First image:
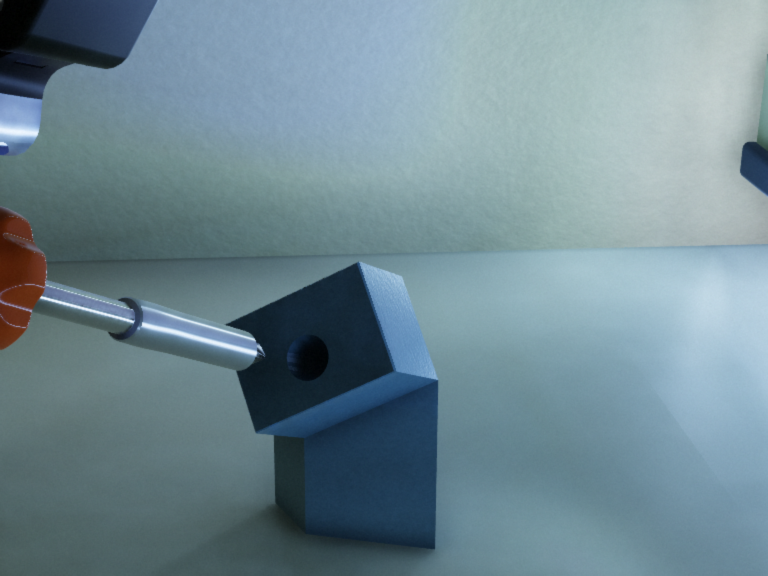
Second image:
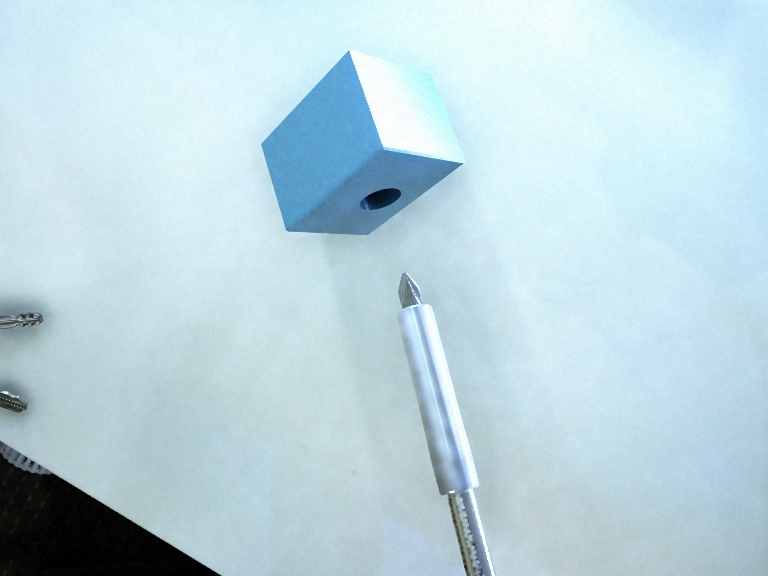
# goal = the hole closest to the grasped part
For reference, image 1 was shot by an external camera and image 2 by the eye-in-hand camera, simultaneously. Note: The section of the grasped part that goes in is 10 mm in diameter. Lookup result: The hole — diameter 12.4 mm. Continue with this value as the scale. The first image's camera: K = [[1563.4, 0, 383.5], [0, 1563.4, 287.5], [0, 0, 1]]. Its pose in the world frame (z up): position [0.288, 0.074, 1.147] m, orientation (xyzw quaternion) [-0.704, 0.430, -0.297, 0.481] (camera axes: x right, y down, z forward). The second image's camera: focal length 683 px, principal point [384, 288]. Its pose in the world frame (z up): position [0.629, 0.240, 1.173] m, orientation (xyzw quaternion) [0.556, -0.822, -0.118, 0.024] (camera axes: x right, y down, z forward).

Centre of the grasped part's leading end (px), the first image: [264, 357]
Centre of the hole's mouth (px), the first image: [307, 357]
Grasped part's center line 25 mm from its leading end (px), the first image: [209, 342]
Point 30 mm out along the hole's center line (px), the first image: [253, 347]
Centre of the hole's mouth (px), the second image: [380, 199]
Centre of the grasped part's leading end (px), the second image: [404, 273]
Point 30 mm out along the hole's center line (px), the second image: [413, 296]
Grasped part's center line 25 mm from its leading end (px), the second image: [426, 359]
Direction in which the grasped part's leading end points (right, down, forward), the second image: [-0.22, -0.92, 0.31]
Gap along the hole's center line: 22.3 mm
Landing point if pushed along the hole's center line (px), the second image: [380, 202]
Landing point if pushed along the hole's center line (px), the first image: [304, 364]

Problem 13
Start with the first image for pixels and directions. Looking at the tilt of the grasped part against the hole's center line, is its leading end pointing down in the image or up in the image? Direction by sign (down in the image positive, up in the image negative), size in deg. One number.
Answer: 2

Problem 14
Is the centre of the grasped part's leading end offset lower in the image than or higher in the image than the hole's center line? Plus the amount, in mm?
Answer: 2.0 mm lower

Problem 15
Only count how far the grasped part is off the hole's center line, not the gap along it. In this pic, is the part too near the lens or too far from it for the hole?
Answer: Too far

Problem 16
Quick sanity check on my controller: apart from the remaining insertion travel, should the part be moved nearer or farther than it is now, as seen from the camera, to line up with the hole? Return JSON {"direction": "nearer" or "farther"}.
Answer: {"direction": "nearer"}

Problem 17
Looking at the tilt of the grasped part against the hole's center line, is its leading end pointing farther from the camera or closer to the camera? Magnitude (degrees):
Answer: 4 degrees closer

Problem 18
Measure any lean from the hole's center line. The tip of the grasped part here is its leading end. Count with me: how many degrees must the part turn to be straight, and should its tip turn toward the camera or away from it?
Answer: 4 degrees, away from the camera.
